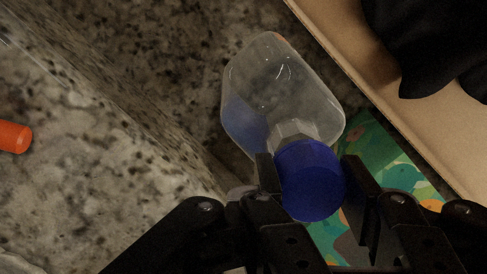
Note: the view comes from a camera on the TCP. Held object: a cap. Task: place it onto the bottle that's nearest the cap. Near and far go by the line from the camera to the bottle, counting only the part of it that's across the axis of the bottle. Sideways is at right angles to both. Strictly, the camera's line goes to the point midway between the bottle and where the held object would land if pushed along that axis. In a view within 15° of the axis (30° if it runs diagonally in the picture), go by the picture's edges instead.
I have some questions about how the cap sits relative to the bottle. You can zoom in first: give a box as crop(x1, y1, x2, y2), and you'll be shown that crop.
crop(230, 90, 370, 230)
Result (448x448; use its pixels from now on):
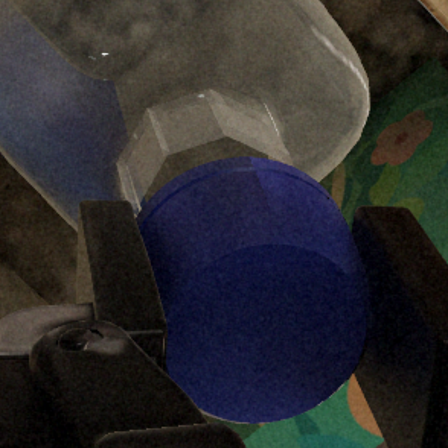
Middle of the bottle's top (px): x=217, y=211
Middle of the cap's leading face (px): x=234, y=260
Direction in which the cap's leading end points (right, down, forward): [-0.03, -0.35, 0.94]
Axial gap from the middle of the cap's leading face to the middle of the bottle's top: 9 mm
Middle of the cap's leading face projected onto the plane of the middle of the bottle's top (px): x=223, y=233
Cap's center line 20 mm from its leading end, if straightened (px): x=263, y=331
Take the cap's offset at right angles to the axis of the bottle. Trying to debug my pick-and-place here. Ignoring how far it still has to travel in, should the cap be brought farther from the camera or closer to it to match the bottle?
Closer
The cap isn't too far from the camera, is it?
Yes, it is.
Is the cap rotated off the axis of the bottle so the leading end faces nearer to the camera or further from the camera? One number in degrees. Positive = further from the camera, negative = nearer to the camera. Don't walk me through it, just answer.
1
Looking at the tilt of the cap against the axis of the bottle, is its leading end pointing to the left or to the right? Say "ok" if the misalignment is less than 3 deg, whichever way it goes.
ok
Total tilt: 1 deg
